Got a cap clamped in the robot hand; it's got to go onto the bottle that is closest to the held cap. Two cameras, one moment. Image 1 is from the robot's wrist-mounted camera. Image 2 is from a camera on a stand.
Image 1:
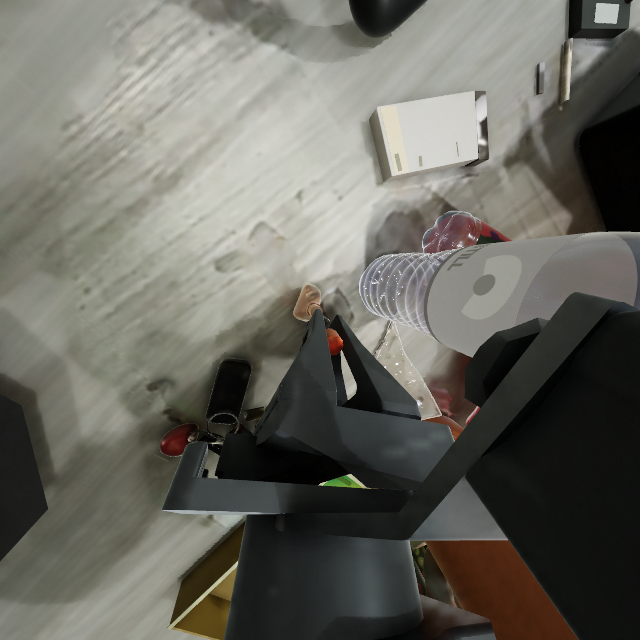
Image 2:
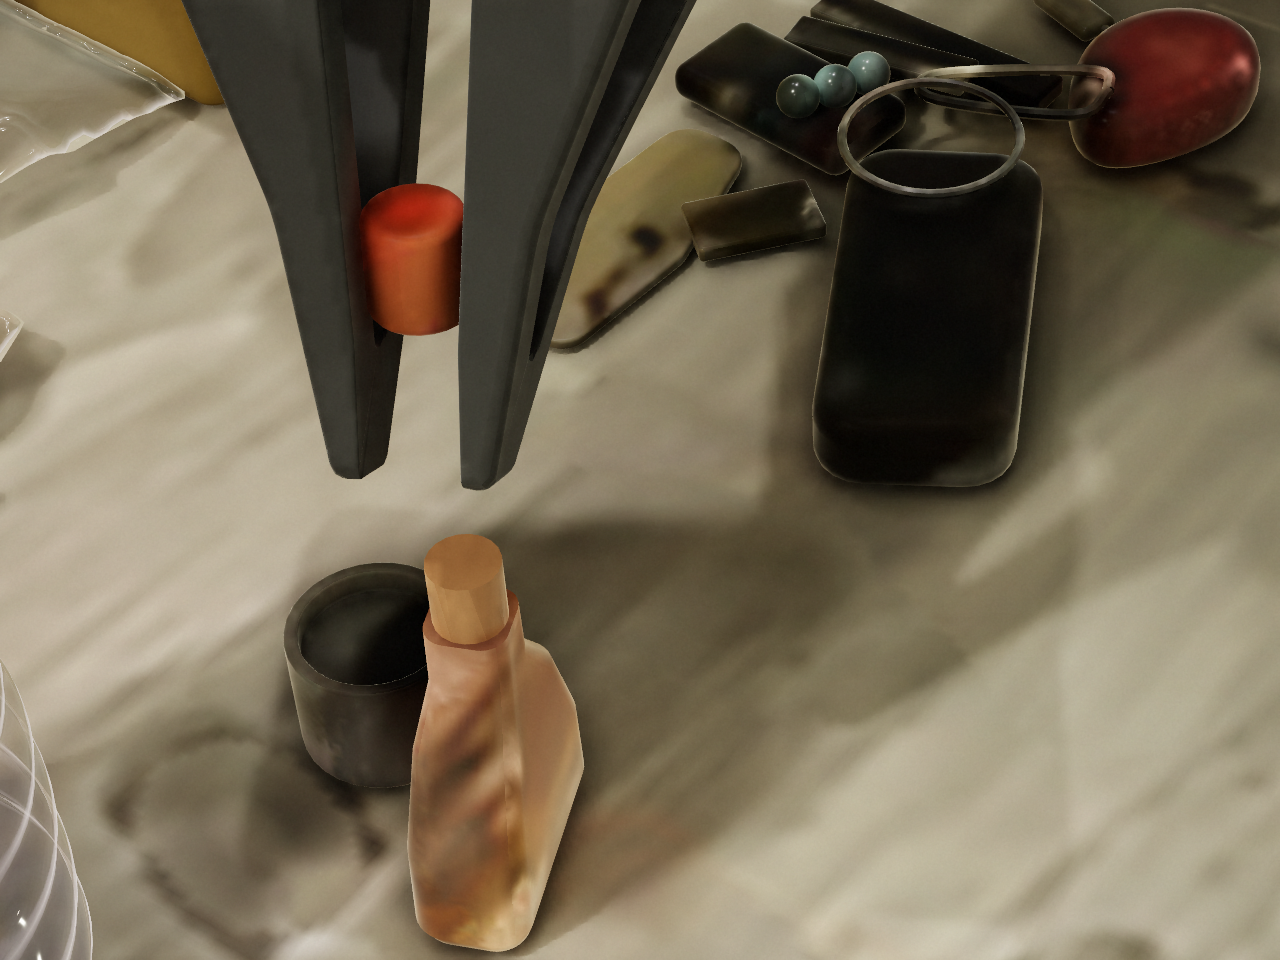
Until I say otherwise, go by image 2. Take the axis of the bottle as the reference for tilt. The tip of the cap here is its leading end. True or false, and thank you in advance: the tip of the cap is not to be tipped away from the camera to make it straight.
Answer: False
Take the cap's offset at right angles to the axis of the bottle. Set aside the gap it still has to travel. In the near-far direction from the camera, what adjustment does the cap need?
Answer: Move it nearer the camera.
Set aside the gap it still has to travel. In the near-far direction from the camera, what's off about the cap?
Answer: It's too far from the camera.
